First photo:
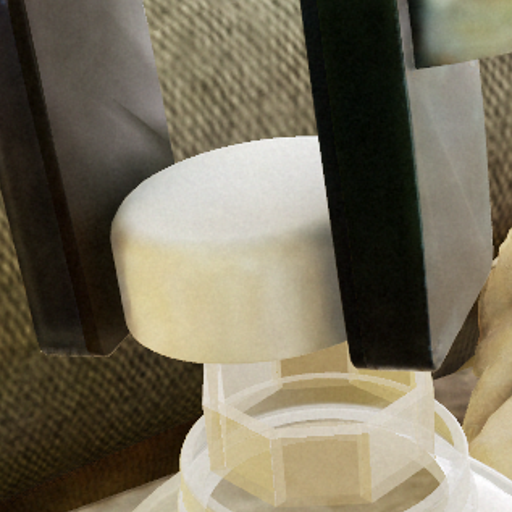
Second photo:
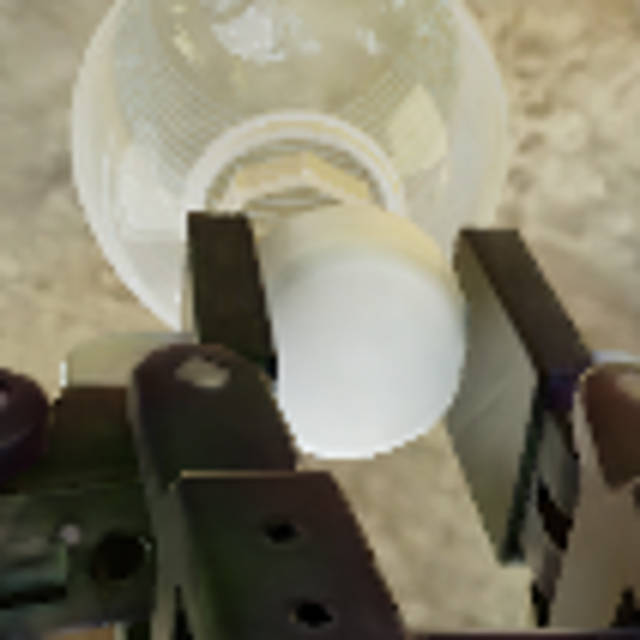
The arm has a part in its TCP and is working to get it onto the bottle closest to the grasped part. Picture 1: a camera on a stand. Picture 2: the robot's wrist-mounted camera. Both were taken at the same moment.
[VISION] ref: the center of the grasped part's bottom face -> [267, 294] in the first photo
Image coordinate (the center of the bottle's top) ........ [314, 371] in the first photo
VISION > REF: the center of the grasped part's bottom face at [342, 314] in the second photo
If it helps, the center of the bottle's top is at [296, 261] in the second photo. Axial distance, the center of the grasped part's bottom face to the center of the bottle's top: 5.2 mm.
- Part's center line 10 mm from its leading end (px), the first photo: [250, 196]
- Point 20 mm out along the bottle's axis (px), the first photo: [299, 176]
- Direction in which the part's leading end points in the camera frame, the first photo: [0.26, 0.86, 0.44]
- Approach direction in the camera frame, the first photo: [0.20, 0.82, 0.53]
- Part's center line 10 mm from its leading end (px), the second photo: [354, 354]
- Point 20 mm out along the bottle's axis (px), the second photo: [299, 328]
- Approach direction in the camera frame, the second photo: [0.12, -0.34, 0.93]
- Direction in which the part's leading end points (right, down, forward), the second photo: [0.02, -0.39, 0.92]
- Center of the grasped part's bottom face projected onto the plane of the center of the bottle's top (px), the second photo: [340, 297]
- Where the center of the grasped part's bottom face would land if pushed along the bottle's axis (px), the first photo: [271, 340]
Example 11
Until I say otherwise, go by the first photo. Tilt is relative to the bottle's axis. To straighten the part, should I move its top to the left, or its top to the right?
Top to the right
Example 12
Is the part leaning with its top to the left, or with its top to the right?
Top to the left
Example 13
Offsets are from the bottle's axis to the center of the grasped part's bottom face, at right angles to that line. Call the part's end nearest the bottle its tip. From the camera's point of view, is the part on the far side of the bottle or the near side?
The far side
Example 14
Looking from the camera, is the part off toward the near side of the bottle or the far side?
Far side
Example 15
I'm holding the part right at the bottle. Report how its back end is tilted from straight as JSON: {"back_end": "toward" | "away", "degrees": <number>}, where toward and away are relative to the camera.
{"back_end": "away", "degrees": 4.7}
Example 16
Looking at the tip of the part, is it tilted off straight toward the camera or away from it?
Toward
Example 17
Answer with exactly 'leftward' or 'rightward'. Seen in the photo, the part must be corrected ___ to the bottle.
rightward
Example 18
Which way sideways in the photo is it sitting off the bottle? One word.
left
